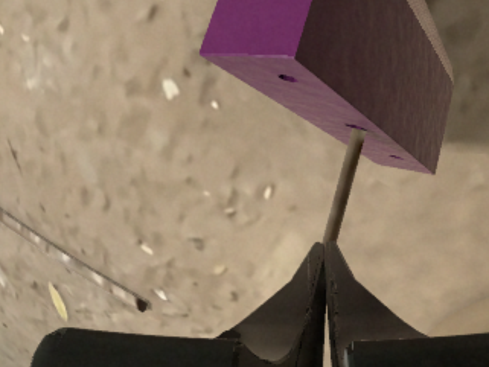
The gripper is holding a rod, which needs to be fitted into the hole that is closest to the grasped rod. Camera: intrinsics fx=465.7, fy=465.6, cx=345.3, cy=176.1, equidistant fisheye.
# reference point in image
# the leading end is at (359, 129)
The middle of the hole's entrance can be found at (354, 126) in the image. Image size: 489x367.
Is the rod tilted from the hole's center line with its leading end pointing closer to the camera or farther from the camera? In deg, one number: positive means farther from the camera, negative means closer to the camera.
-9
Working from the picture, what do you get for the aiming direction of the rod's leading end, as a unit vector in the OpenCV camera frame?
[0.26, -0.96, -0.05]
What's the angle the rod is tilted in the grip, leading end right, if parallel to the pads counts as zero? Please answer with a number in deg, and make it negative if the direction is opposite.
+16
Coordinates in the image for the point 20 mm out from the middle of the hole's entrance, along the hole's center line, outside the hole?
(339, 185)
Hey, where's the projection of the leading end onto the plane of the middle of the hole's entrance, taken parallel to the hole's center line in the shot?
(360, 126)
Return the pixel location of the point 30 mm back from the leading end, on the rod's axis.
(335, 217)
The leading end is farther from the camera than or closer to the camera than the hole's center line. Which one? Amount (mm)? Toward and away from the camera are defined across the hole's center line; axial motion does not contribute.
Hard to tell from this view: somewhere between 8 mm closer and 3 mm farther. A closer look or another angle would help.
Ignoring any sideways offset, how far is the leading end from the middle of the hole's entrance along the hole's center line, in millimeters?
1 mm
